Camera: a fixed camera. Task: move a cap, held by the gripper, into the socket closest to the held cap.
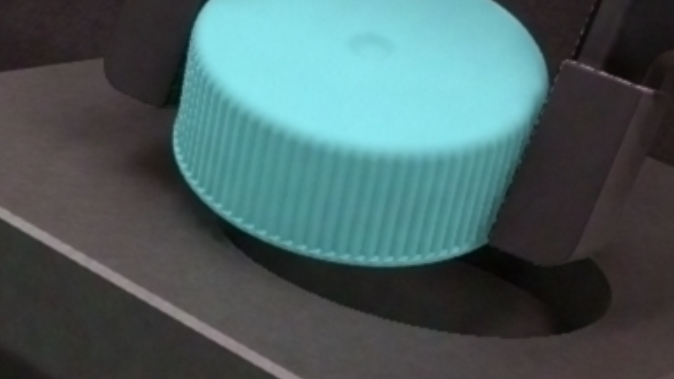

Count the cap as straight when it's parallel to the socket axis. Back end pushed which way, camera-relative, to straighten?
Away from the camera.
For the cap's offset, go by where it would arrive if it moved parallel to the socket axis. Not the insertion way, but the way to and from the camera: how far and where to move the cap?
1.4 mm closer to the camera
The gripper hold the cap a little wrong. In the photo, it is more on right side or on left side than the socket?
Left side
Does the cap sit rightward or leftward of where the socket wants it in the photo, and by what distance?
Leftward, 8.1 mm
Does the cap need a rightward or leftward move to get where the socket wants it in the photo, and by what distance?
Rightward, 8.1 mm
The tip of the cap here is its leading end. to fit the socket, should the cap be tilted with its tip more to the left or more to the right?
left
